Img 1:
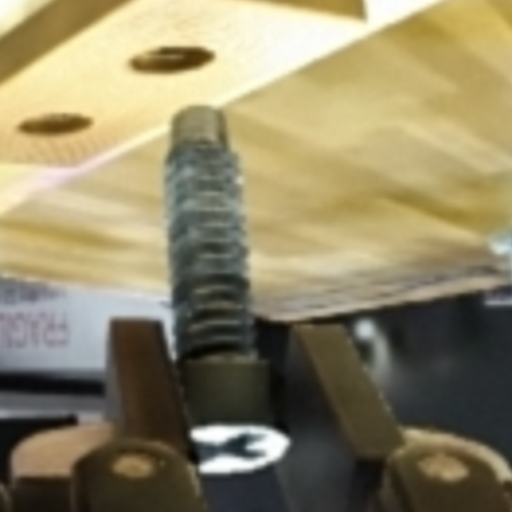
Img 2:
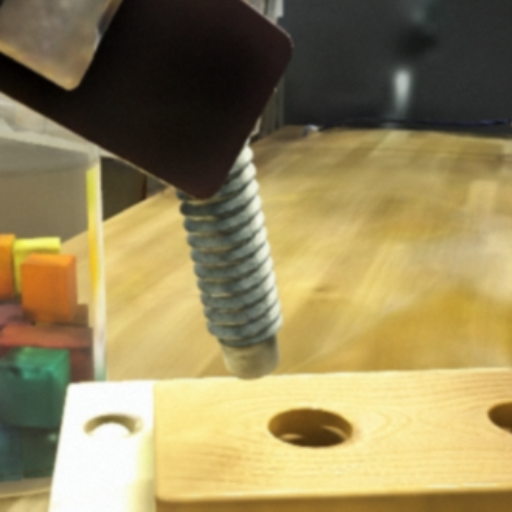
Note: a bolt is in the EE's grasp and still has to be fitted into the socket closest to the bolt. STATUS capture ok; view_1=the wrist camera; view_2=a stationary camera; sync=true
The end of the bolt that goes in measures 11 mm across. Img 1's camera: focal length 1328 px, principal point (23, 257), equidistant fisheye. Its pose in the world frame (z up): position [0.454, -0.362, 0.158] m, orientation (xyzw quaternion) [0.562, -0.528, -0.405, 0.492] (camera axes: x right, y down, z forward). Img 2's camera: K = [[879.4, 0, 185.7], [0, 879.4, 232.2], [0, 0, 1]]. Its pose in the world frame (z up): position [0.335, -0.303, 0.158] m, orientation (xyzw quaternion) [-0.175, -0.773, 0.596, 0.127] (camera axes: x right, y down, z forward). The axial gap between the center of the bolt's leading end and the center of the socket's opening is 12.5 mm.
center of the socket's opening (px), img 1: (172, 61)
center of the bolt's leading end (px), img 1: (197, 117)
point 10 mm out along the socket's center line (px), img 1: (178, 122)
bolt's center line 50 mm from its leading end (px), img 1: (220, 443)
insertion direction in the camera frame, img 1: [-0.06, -0.98, 0.19]
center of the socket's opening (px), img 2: (310, 426)
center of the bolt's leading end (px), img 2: (254, 365)
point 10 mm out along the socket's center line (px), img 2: (311, 368)
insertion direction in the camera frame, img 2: [0.01, 0.97, 0.26]
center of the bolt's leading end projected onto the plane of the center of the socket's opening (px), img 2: (253, 439)
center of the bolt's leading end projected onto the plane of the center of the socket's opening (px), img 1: (189, 38)
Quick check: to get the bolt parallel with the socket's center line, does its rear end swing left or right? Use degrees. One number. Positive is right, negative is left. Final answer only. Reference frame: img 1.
1.1
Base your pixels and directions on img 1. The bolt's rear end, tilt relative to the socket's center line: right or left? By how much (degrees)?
left, 1.1°
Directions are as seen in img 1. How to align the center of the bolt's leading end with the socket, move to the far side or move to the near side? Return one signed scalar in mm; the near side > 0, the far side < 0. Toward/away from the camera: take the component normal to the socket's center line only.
-9.9
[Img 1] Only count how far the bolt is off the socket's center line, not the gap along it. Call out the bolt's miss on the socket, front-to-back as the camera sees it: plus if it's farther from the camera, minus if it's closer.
-9.9 mm
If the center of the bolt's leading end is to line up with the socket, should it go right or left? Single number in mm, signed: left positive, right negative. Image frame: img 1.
2.9
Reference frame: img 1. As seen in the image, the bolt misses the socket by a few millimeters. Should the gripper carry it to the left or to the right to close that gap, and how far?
To the left, 2.9 mm
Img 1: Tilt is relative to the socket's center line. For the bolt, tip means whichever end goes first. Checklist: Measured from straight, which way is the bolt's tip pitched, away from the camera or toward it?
The tip is pitched 15.6° away from the camera.
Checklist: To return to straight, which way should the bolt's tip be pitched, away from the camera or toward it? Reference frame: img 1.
The tip should be pitched 15.6° toward the camera.
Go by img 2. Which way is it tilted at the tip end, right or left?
right
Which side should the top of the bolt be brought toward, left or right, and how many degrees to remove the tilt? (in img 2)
Right, 9.9°
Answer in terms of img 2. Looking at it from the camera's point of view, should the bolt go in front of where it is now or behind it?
behind
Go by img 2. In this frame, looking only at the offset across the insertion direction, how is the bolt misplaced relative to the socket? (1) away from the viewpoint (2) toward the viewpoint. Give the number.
2
